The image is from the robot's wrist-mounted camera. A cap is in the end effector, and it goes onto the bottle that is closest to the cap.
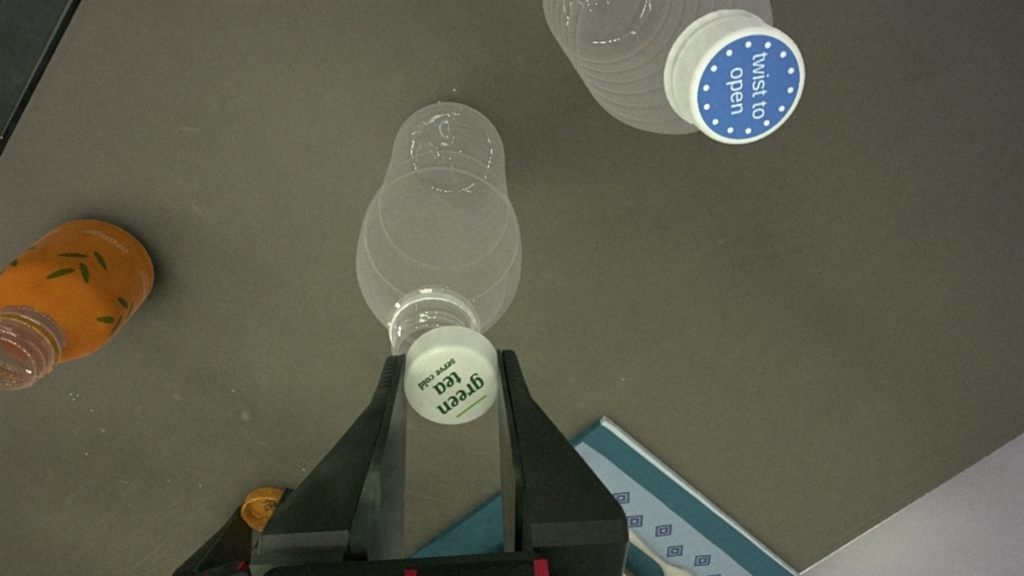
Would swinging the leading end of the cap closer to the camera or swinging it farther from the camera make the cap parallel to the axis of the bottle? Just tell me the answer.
closer

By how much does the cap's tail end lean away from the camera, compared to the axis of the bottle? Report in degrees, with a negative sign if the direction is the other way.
-5

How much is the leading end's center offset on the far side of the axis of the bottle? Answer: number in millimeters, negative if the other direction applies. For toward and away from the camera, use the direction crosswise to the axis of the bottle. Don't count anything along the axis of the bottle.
2.5

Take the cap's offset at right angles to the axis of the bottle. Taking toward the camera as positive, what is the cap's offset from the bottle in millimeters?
-2.5 mm
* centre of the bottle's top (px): [431, 356]
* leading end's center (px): [452, 365]
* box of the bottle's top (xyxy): [393, 325, 469, 385]
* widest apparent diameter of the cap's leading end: 93 px
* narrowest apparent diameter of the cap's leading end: 78 px
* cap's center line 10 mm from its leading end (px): [451, 383]
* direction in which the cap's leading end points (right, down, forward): [-0.07, -0.43, 0.90]
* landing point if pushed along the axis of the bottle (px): [452, 363]
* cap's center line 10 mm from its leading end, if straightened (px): [451, 385]
